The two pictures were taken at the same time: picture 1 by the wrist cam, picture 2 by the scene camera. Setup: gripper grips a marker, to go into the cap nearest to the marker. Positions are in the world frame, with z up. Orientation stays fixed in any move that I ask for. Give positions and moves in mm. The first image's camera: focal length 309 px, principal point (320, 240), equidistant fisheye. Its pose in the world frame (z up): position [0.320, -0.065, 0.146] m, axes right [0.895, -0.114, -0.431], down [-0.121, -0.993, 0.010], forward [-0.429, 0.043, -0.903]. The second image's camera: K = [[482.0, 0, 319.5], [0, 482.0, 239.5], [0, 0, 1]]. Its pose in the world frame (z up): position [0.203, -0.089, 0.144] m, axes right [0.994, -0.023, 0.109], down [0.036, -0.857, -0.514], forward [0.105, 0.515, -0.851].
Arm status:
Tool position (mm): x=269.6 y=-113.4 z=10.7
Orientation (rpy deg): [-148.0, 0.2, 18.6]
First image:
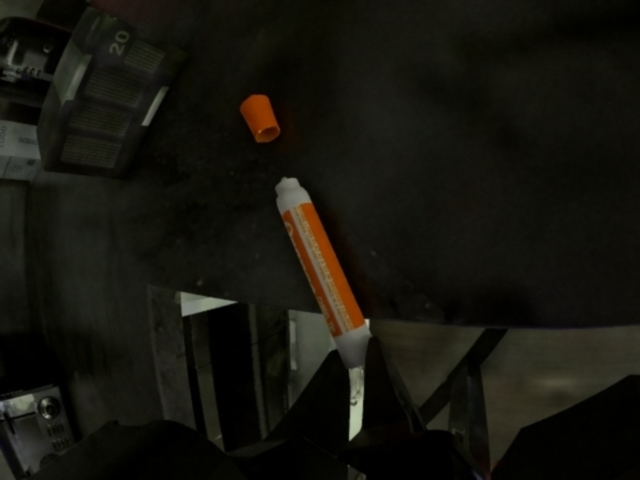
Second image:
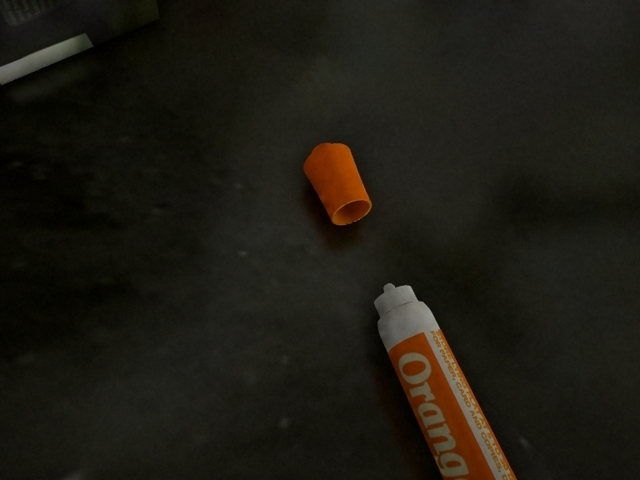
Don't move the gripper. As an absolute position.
x=269.6 y=-113.4 z=10.7
